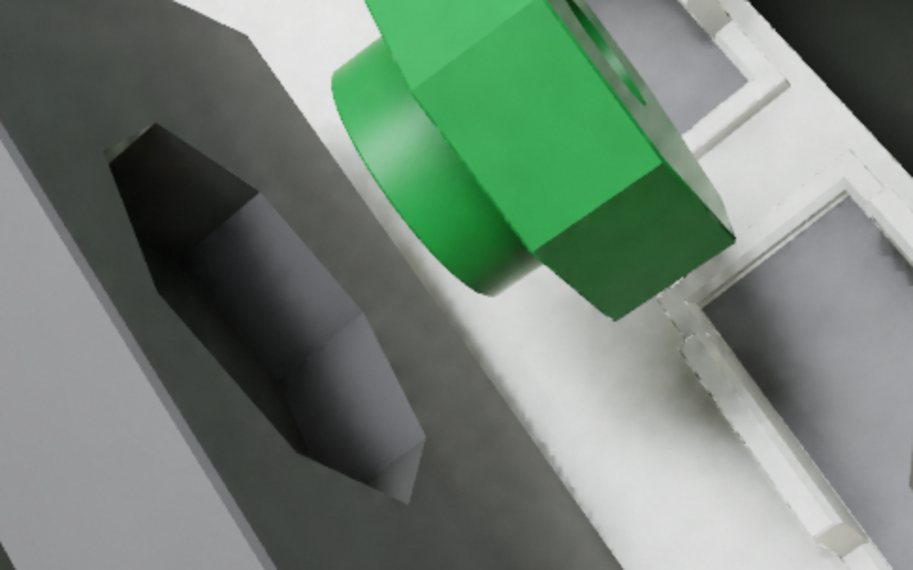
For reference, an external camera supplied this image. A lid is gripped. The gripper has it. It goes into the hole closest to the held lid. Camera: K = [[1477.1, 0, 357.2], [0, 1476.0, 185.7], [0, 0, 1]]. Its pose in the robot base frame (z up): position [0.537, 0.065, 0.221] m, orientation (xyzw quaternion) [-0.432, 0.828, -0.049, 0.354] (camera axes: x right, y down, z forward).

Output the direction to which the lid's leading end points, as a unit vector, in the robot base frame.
[0.07, 1.00, 0.02]
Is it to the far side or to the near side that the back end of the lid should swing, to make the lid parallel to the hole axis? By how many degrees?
Far side, 1.6 degrees
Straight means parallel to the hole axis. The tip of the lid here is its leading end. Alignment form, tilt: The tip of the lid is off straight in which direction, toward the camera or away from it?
The tip is off straight by 1.6° away from the camera.
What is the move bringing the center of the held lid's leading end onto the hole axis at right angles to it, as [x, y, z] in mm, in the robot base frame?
[-0.1, 0.0, -0.6]
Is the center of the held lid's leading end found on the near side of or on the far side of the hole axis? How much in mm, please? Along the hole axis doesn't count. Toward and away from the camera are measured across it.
0 mm
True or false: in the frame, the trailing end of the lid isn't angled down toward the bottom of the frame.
False
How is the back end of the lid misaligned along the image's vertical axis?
Tilted down
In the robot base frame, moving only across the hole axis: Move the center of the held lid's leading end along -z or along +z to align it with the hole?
-z
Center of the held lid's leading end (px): (416, 182)
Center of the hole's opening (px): (275, 303)
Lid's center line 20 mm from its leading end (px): (578, 66)
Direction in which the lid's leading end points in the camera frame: [-0.78, 0.57, 0.25]
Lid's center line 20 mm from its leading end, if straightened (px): (571, 55)
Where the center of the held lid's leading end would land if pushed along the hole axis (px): (271, 301)
